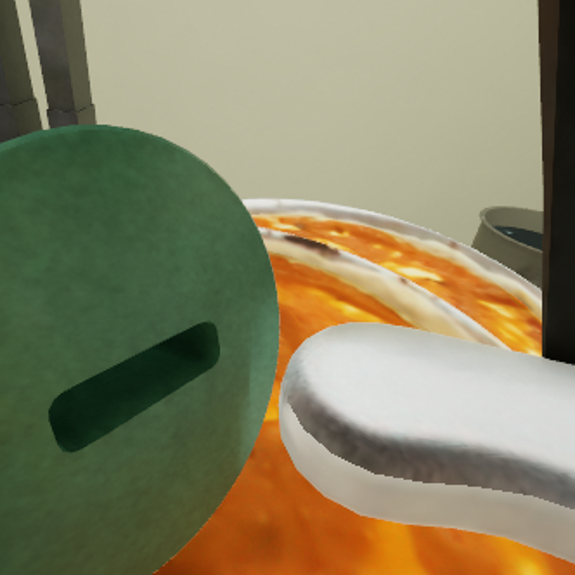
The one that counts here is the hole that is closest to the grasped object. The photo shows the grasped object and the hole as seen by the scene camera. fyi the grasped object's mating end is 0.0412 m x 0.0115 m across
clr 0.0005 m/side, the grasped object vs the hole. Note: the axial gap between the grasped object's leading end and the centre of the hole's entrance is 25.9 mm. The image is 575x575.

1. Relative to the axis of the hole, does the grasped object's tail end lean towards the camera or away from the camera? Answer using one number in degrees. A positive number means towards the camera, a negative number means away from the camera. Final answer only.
-16

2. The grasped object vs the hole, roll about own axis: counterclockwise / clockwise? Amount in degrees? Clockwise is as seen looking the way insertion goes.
1° counterclockwise

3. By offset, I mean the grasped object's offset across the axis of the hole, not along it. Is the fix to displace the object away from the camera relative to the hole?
No

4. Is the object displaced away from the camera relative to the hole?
Yes

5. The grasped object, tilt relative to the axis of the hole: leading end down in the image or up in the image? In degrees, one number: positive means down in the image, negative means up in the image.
-2

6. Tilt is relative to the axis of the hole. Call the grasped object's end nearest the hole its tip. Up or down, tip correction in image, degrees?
Down 2°

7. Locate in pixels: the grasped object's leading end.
(291, 367)

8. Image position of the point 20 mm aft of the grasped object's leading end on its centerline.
(408, 406)

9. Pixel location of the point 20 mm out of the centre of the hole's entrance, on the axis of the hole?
(220, 405)

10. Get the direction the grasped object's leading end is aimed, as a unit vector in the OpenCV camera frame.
[-0.86, -0.25, 0.45]

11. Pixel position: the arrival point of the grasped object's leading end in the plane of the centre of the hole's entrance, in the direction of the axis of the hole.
(194, 342)
